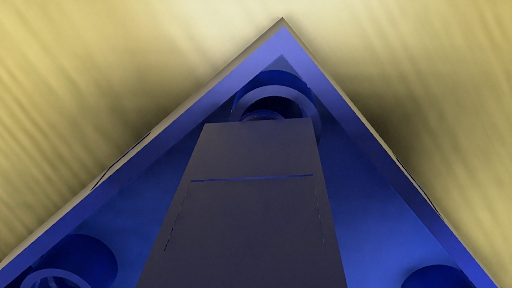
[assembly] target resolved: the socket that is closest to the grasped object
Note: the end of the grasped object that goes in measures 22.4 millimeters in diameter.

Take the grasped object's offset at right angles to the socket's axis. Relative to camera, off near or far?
Far

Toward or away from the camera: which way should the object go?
Toward the camera

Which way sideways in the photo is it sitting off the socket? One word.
left
